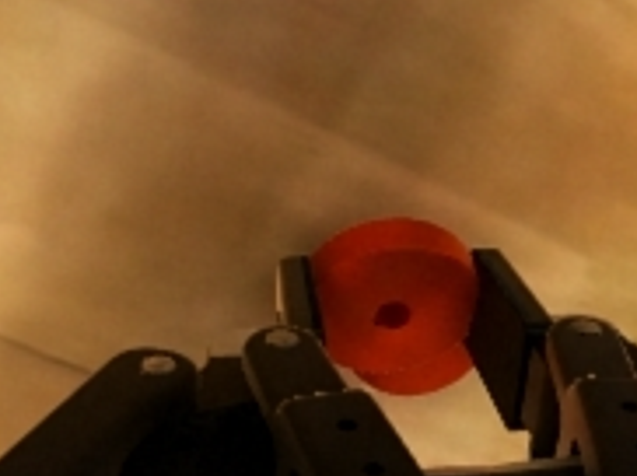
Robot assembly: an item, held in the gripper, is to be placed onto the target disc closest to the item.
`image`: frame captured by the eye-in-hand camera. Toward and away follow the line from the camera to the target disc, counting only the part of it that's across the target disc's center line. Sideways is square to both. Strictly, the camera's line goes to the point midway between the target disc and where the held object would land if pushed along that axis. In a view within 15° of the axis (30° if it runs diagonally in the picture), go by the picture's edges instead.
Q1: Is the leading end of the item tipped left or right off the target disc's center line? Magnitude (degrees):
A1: 13° right

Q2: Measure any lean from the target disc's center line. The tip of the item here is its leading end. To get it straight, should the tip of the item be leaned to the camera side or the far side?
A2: Lean it 17° to the far side.

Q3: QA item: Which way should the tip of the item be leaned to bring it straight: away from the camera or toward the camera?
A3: The tip should be leaned 17° away from the camera.

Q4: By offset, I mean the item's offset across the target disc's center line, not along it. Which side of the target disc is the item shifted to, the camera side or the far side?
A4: The camera side, 18.8 mm.

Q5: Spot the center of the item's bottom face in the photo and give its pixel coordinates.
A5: [386, 283]

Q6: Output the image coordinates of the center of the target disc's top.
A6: [421, 327]

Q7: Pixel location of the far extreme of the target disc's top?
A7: [453, 386]

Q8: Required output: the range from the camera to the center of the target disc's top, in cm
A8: 19.1 cm

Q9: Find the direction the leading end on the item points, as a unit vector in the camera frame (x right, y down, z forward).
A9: [-0.02, -0.62, 0.79]

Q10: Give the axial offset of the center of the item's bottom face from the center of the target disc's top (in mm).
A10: 8.7

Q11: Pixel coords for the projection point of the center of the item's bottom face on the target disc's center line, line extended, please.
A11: [431, 345]

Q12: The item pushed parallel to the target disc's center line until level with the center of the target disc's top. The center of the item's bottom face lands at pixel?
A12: [377, 267]
